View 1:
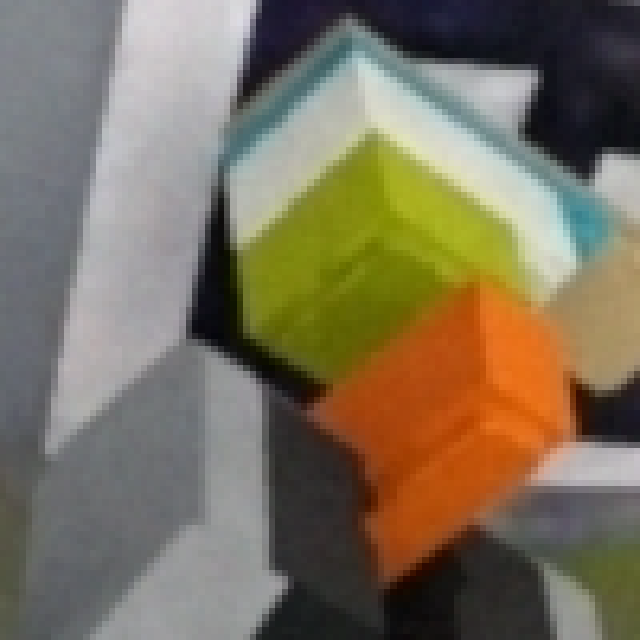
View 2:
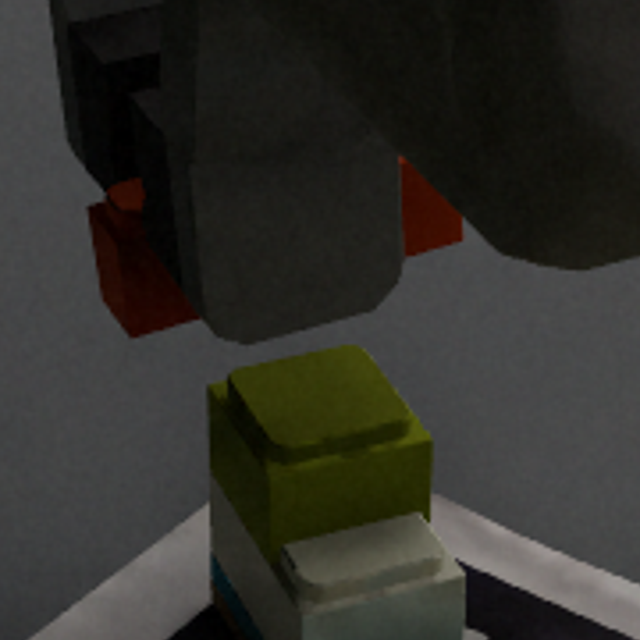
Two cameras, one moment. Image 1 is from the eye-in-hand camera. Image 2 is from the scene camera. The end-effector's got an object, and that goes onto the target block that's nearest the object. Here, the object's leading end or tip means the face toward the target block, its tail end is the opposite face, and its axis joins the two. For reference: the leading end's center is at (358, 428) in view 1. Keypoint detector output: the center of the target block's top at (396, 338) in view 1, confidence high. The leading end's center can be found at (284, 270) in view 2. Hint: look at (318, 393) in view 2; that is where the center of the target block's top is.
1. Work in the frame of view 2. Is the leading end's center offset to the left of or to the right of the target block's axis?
Left
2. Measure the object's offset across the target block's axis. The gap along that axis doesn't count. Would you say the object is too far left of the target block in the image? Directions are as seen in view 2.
Yes
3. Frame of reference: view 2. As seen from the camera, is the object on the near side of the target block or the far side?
far
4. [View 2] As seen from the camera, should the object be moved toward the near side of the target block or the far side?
near
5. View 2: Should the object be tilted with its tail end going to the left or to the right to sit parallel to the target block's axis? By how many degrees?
6 degrees right
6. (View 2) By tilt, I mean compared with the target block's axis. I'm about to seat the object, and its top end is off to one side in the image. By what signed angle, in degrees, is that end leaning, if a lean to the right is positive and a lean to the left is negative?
-6°
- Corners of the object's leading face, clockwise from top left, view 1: (168, 521), (477, 272), (559, 328), (250, 570)
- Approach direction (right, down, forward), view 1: [-0.12, -0.48, 0.87]
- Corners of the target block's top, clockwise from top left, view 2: (219, 369), (361, 339), (420, 418), (273, 451)
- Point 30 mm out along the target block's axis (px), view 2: (319, 96)
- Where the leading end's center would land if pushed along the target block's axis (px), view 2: (285, 370)
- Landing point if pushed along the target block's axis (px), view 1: (339, 322)
